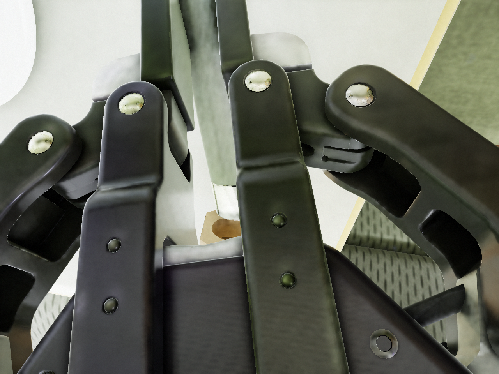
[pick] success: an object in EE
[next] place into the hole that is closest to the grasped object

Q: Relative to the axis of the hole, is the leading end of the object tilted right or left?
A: Right
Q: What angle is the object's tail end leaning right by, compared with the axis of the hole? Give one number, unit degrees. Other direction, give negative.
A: -10
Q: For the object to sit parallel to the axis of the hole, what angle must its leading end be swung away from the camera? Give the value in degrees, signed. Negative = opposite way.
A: 14
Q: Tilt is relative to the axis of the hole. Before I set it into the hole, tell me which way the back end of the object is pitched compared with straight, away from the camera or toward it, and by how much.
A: Away from the camera by 14°
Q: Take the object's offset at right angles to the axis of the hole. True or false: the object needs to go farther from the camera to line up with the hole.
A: True
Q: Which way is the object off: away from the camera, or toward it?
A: toward
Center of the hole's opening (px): (231, 229)
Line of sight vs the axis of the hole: 35°
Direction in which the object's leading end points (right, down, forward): [0.12, 0.81, 0.57]
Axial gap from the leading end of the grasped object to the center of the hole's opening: 15.4 mm
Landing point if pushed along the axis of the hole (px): (236, 236)
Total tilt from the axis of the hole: 17°
